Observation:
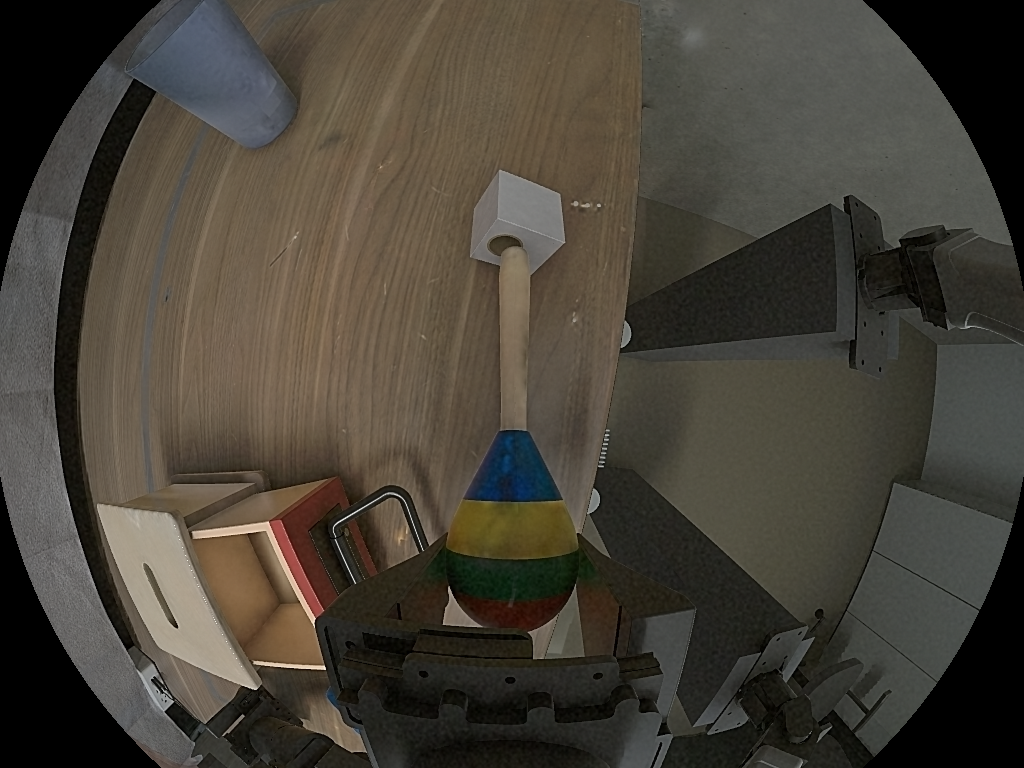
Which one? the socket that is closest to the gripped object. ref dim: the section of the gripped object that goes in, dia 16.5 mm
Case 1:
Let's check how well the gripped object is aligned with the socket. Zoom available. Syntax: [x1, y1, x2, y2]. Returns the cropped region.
[430, 230, 570, 370]
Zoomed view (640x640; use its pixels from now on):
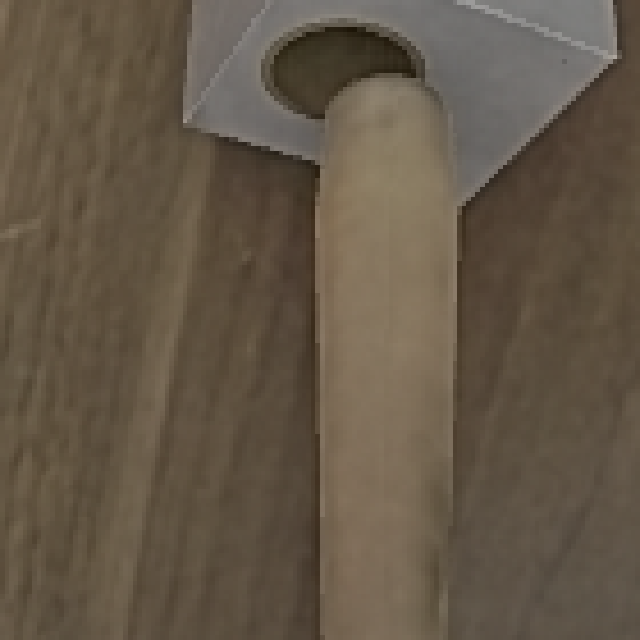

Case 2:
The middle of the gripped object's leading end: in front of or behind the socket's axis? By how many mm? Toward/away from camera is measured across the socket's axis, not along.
3.5 mm behind

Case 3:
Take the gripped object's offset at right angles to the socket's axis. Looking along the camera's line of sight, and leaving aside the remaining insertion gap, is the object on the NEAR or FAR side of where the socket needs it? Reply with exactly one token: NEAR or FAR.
FAR

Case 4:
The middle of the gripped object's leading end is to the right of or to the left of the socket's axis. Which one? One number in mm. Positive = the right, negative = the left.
+5.6

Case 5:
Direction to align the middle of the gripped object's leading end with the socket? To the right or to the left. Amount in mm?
5.6 mm left

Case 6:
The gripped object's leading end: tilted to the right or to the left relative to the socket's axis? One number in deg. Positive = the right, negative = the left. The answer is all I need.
0
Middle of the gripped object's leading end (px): (388, 100)
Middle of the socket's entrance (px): (342, 72)
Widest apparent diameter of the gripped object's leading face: 113 px
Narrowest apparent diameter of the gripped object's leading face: 67 px
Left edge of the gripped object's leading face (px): (332, 99)
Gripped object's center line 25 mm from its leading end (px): (387, 271)
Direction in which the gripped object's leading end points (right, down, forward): [0.01, -0.96, 0.28]
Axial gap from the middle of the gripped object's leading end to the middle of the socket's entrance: 1.5 mm
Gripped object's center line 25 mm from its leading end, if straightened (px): (388, 270)
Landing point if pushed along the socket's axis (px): (388, 90)
